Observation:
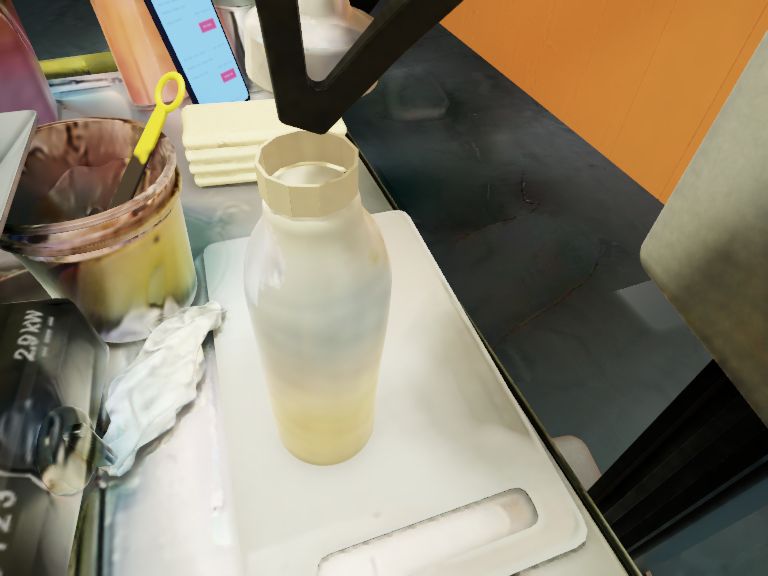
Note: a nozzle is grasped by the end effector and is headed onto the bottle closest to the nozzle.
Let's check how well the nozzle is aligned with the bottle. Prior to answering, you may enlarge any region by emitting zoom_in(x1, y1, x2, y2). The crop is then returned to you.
zoom_in(250, 0, 550, 300)
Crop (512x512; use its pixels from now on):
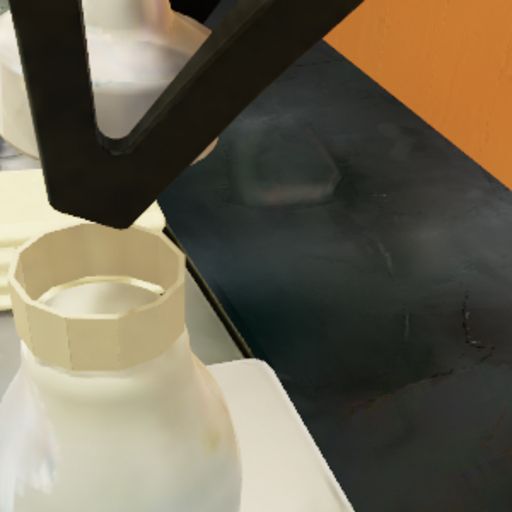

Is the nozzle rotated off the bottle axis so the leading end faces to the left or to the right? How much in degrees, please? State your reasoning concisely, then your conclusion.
Leading end at (106, 129)
20 mm back along its center line: (109, 15)
If it were straight, that would be at (99, 15)
The difference has a component of 10.7 px to the right
At about 5.75 px/mm, that's 10.7 / 5.75 = 1.9 mm
Its top leans asin(1.9 / 20) = 5° that way, so its leading end points to the left
Answer: left, 5°

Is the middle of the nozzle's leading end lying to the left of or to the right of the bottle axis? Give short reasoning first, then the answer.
Leading end at (106, 129), bottle at (97, 265)
Gap along the axis ≈ 30.3 mm
Pushed straight on, it lands at (115, 265)
Its miss has a component of 17.9 px to the right
Scale that way ≈ 4.6 px/mm
Offset = 17.9 / 4.6 = 3.9 mm
Answer: right

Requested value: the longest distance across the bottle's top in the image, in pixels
178 px

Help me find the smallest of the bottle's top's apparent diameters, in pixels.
99 px

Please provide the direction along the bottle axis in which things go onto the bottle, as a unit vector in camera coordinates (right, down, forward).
[-0.04, 0.67, 0.74]

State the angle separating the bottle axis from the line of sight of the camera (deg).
57°

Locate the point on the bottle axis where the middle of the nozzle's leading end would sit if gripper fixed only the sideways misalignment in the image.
(86, 128)
